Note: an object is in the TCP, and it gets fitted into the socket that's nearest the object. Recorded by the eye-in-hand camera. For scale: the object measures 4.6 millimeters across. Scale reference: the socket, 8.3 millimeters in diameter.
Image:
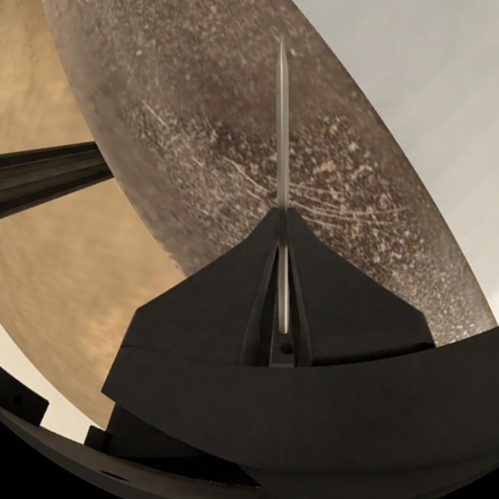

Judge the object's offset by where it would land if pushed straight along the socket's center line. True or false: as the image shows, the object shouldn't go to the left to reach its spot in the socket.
True

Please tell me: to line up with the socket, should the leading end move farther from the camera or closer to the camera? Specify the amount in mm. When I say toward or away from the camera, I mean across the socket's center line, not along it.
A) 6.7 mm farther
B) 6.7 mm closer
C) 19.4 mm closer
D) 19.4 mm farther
B

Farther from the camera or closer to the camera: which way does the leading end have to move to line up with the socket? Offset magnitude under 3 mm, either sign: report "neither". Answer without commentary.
closer

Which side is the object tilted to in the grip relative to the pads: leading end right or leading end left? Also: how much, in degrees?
right, 0.1 degrees

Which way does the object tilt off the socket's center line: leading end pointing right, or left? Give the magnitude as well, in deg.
left, 1.0 degrees
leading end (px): (283, 331)
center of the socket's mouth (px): (288, 348)
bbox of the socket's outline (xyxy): [279, 342, 297, 354]
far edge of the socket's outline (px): (288, 342)
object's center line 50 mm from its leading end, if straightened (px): (281, 243)
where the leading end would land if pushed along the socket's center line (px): (284, 339)
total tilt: 1.2 degrees
